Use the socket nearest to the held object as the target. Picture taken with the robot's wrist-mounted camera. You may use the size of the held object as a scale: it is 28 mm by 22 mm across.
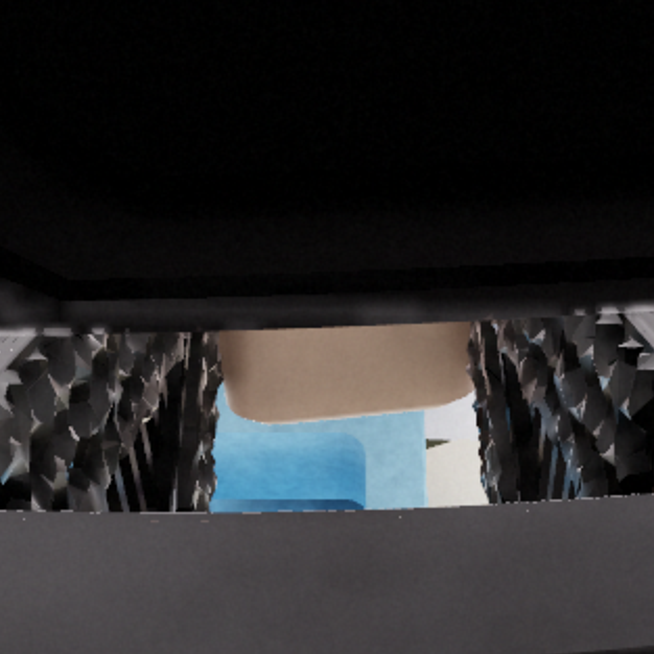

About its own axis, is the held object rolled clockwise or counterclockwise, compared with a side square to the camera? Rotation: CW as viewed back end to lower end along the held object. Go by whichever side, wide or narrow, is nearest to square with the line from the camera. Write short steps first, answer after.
Across its lower end, its midline runs from [234, 369] to [459, 347]
Square to the camera, that would run from [234, 365] to [460, 352]
So it's rolled about 3° counterclockwise
Answer: Counterclockwise

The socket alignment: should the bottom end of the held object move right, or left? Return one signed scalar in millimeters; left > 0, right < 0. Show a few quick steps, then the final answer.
Lower end at [347, 359], socket at [258, 505]
Gap along the axis ≈ 30.7 mm
Pushed straight in, it lands at [357, 485]
Its miss has a component of 100.2 px right
Scale that way ≈ 7.33 px/mm
Offset = 100.2 / 7.33 = 13.7 mm
Answer: 13.7

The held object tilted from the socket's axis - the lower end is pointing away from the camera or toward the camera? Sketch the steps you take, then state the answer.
Lower end at [347, 359]
10 mm back along its center line: [343, 293]
If it were straight, that would be at [343, 307]
The difference has a component of 14.7 px away from the camera
At about 7.26 px/mm, that's 14.7 / 7.26 = 2.0 mm
Its back end leans asin(2.0 / 10) = 12° that way, so its lower end points toward the camera
Answer: Toward

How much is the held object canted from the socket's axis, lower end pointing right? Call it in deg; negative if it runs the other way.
-2

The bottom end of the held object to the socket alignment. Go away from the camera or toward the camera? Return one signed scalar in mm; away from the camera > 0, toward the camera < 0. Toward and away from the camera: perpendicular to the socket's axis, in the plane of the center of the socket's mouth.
-1.0

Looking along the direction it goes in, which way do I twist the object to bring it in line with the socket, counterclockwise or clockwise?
Twist it 7° clockwise.

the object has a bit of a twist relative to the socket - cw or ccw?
ccw
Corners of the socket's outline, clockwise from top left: [161, 431], [366, 432], [366, 582], [145, 580]
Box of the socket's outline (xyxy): [145, 431, 366, 582]
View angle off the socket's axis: 28°
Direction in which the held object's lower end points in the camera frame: [0.01, 0.83, 0.55]
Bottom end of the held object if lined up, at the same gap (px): [230, 382]
